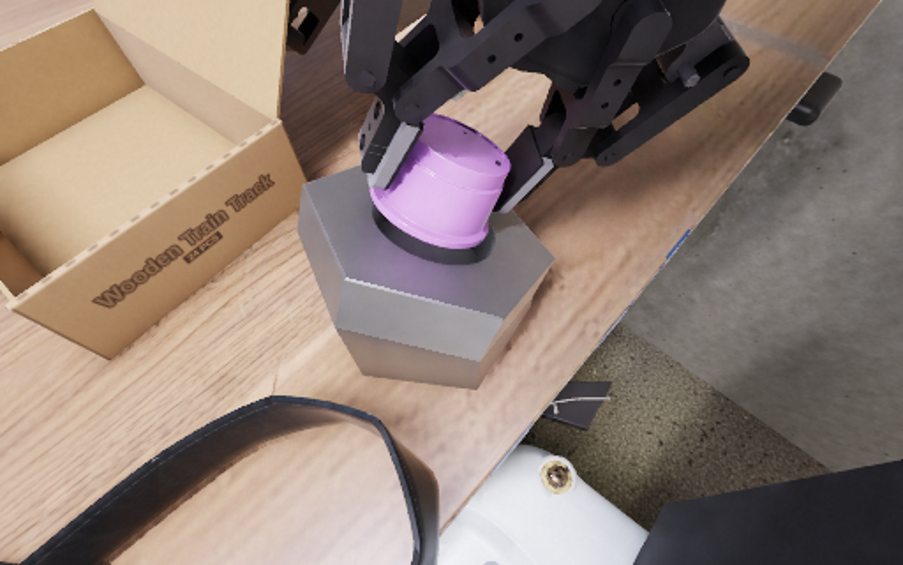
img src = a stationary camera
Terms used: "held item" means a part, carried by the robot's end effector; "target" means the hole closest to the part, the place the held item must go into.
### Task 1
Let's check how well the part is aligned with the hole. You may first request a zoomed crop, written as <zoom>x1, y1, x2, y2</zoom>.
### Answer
<zoom>320, 60, 600, 340</zoom>
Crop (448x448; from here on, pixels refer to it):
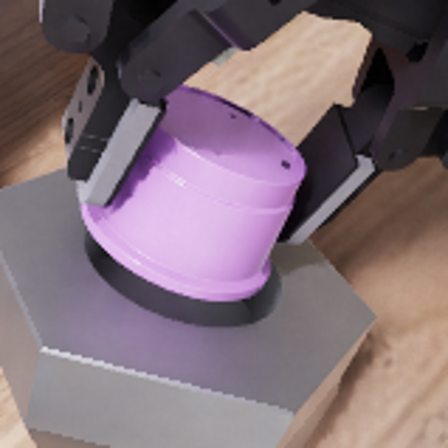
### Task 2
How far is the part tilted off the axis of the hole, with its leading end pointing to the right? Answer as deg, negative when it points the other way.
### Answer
-6
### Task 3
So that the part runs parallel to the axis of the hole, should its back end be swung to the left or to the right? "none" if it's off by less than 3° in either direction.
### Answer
left
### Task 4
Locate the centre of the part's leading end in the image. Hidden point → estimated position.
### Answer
[177, 234]
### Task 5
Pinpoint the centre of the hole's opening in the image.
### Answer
[186, 259]
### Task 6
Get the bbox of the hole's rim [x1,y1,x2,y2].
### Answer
[84, 201, 281, 327]
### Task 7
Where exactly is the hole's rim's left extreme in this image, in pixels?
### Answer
[87, 224]
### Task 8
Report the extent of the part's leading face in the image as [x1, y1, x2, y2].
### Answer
[81, 176, 266, 301]
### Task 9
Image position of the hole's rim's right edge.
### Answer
[281, 293]
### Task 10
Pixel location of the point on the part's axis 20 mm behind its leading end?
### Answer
[205, 176]
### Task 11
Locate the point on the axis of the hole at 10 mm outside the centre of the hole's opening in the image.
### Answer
[196, 230]
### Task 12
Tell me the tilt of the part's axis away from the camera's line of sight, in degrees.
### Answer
61
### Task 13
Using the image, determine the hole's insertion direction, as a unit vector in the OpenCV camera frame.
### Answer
[-0.31, 0.72, 0.62]
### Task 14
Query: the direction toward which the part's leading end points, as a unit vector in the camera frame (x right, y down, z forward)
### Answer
[-0.41, 0.70, 0.59]
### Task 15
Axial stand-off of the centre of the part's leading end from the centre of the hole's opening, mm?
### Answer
5.0 mm
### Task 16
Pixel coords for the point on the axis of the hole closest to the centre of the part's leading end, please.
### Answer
[191, 245]
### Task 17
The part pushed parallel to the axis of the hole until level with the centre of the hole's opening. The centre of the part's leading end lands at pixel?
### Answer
[172, 248]
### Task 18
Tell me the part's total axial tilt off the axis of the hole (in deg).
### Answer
6
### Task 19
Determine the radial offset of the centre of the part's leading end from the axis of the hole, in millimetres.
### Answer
5.5
